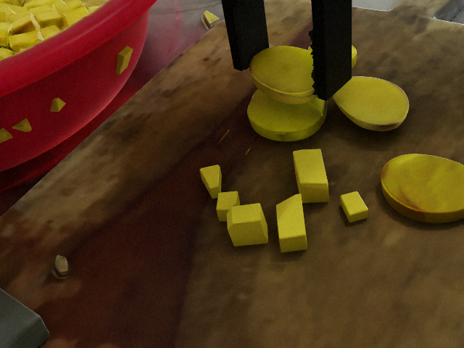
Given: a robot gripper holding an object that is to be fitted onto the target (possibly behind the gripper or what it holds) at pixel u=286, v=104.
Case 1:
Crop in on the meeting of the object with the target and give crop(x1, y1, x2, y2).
crop(200, 0, 380, 180)
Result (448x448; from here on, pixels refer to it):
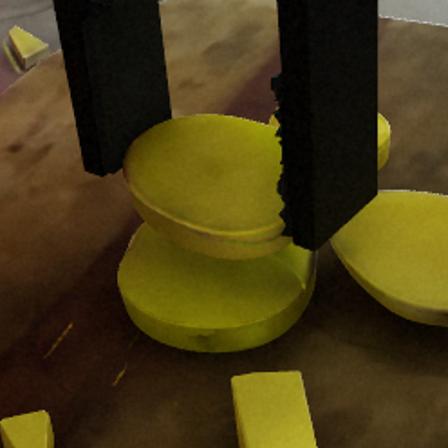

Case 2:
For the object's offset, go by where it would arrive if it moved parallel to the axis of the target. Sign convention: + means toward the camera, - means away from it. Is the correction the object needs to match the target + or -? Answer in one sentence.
The correction is +.

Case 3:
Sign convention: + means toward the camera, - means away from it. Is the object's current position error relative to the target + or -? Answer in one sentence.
The error is -.

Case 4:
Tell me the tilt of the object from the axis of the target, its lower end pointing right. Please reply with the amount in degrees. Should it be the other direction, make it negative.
2

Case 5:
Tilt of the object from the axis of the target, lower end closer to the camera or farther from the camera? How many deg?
4° farther

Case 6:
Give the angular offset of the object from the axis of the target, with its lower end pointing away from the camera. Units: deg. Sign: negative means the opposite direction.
4

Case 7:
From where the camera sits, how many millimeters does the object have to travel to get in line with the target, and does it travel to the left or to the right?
3.5 mm, to the left
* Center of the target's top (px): (215, 259)
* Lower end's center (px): (222, 200)
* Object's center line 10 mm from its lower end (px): (217, 170)
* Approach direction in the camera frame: [0.14, 0.73, 0.67]

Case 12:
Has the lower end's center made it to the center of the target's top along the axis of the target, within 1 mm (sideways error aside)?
No
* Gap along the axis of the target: 0.0162 m
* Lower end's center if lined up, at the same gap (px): (210, 210)
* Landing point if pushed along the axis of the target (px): (227, 249)
